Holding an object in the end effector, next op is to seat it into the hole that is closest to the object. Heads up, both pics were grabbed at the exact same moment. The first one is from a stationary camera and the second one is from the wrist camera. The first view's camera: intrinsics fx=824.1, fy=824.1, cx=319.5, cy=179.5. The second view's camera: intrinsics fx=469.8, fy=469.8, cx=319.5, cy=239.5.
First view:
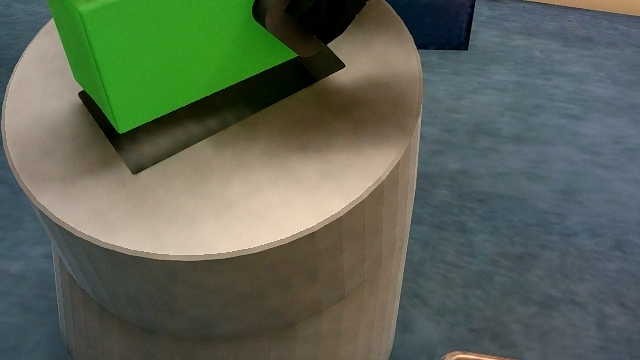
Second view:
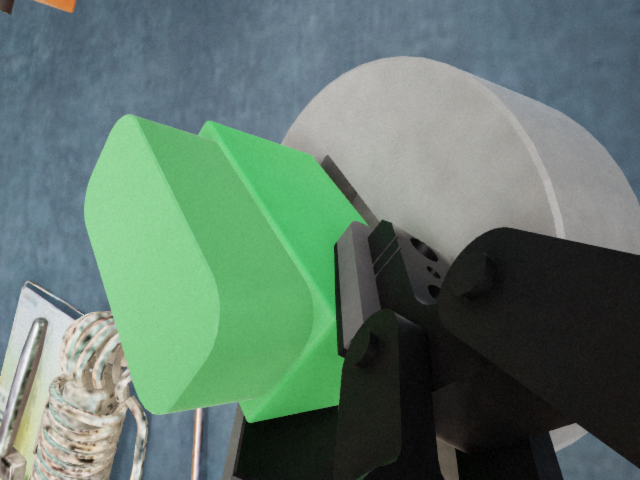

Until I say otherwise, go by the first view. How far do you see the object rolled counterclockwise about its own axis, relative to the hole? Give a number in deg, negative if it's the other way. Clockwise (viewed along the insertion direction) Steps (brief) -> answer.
Across its leading end, its midline runs from [95, 107] to [297, 21]
Matched to the hole, that would run from [94, 107] to [298, 21]
So it's rolled about 0°
=> 0
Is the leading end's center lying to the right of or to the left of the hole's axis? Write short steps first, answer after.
Leading end at [201, 62], hole at [212, 79]
Gap along the axis ≈ 6.1 mm
Pushed straight in, it lands at [204, 78]
Its miss has a component of 7.1 px left
Scale that way ≈ 3.57 px/mm
Offset = 7.1 / 3.57 = 2.0 mm
=> Left
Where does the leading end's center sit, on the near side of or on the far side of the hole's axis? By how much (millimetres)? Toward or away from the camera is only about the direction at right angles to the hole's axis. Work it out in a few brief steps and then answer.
The first view: leading end at [201, 62], hole at [212, 79]
The second view: leading end at [335, 266], hole at [351, 274]
Let g be the gap along the axis, d the offset away from the first view's camera, and s the offset to the right in the first view
s ≈ -2.0 mm
In the first view it looks 5.2 mm out along the axis: 0.71 g + 0.71 d = 5.2
In the second view it looks 4.4 mm out along the axis: 0.75 g - 0.6 d - 0.26 s = 4.4
Solving: g = 6.1 mm, d = 1.2 mm
=> 1.2 mm to the far side
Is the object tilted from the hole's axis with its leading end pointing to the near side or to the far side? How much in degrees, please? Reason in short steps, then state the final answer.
Leading end at [201, 62]
10 mm back along its center line: [194, 31]
If it were straight, that would be at [195, 35]
The difference has a component of 4.7 px to the far side
At about 2.56 px/mm, that's 4.7 / 2.56 = 1.8 mm
Its rear end leans asin(1.8 / 10) = 10° that way, so its leading end points to the near side
=> 10° to the near side
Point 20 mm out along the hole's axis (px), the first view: [201, 26]
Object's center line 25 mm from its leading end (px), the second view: [264, 258]
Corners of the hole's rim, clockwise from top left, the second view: [326, 153], [463, 329], [380, 418], [281, 240]
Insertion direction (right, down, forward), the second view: [0.80, 0.03, 0.61]
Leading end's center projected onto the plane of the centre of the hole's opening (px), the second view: [352, 266]
